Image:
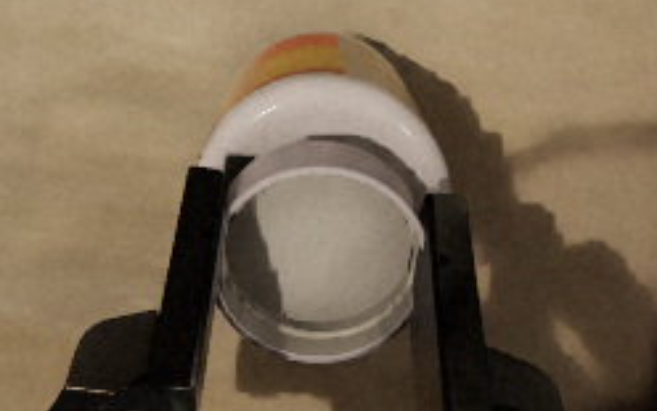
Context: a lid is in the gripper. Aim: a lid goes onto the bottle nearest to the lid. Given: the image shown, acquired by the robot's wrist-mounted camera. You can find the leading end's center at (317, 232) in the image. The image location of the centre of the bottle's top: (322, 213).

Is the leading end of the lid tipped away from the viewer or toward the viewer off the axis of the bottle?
toward

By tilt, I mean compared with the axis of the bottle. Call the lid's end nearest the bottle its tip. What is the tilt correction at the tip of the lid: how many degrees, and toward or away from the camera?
11° away from the camera

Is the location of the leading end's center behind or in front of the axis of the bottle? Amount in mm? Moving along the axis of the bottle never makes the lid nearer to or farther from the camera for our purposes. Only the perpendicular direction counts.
behind, 0.5 mm
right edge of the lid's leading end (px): (419, 228)
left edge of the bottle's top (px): (196, 217)
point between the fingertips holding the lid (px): (322, 203)
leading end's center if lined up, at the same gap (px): (323, 229)
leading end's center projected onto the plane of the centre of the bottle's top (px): (317, 216)
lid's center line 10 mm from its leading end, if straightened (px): (318, 254)
